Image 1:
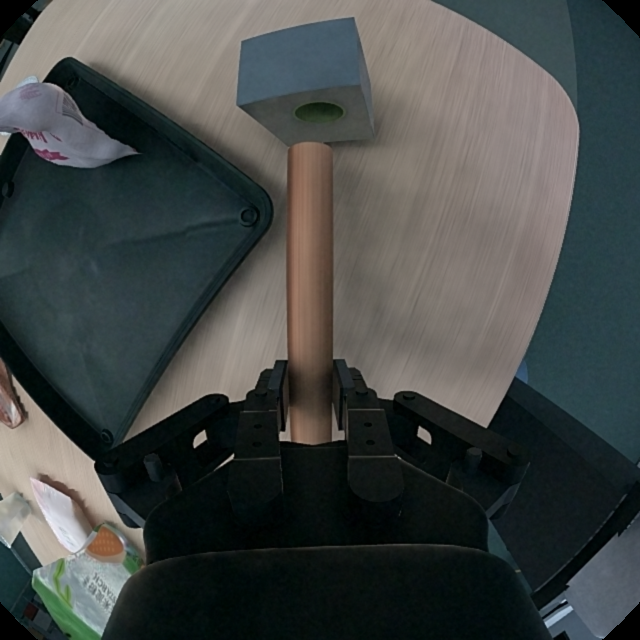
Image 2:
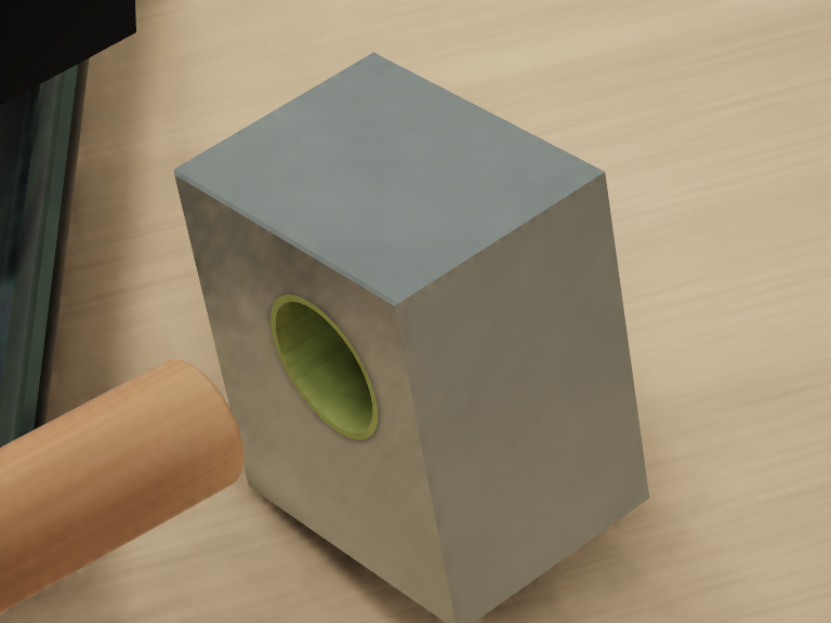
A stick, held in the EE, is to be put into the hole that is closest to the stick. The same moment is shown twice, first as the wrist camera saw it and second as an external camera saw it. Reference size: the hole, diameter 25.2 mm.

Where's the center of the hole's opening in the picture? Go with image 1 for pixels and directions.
(319, 113)
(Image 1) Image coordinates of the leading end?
(310, 150)
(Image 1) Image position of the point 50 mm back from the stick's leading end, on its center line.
(309, 242)
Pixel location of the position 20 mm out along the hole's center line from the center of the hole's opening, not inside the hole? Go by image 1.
(320, 146)
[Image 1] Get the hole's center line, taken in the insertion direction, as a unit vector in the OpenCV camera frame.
[-0.02, -0.97, -0.23]
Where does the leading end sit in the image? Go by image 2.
(204, 419)
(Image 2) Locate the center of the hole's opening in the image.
(323, 367)
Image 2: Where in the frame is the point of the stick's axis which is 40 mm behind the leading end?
(5, 527)
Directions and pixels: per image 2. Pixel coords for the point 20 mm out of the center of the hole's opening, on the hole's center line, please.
(230, 427)
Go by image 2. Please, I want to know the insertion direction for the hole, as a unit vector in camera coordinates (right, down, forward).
[0.75, -0.48, 0.45]
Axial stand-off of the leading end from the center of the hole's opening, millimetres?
21.6 mm
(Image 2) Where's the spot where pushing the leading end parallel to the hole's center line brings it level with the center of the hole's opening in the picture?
(304, 356)
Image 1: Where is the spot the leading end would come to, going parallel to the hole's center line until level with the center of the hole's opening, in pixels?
(309, 114)
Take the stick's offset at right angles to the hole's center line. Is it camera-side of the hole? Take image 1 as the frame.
No.
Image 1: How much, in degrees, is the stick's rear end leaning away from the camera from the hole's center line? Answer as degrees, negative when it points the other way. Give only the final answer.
-5
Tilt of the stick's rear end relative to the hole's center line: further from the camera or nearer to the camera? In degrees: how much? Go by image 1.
nearer, 5 degrees
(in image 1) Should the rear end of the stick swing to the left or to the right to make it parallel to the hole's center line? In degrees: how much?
right, 1 degree
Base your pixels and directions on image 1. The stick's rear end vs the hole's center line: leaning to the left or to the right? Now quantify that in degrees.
left, 1 degree
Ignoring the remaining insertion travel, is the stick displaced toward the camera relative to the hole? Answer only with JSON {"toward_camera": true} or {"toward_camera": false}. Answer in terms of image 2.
{"toward_camera": false}
